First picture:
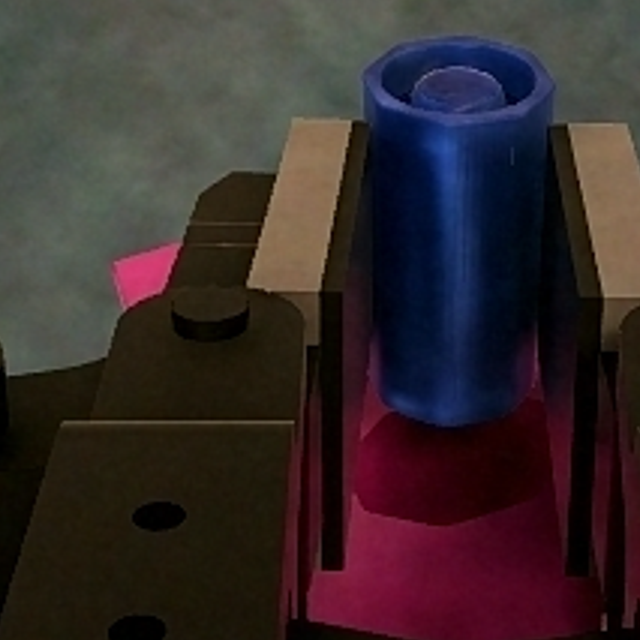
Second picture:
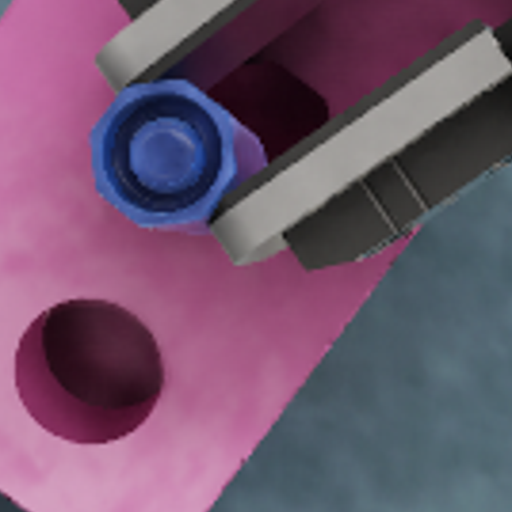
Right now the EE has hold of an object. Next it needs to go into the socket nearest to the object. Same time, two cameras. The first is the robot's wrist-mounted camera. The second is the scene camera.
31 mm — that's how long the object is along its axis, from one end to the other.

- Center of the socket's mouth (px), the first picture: (456, 454)
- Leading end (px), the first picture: (451, 376)
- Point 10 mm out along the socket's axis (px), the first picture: (437, 360)
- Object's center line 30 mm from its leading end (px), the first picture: (458, 87)
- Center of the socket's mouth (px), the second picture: (254, 141)
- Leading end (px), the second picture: (207, 174)
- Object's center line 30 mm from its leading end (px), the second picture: (163, 153)
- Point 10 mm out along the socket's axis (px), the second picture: (248, 149)
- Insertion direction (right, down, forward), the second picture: [0.09, -0.12, 0.99]
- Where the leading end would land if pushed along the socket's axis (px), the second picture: (210, 170)
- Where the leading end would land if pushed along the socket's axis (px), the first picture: (458, 411)

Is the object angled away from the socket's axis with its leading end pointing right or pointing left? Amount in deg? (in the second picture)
Right, 3°

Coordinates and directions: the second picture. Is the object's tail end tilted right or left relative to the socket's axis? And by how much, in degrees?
Left, 3°

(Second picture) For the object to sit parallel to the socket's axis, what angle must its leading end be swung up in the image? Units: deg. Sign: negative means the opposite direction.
11

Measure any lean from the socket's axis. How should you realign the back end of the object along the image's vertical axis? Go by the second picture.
Tilt it down

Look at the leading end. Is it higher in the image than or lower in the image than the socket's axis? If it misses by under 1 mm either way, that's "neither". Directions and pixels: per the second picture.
Lower

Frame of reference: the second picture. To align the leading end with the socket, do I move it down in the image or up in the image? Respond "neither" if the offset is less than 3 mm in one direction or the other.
Up

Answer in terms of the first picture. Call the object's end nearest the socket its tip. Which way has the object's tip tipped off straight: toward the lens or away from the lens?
Away from the lens, by 5°.
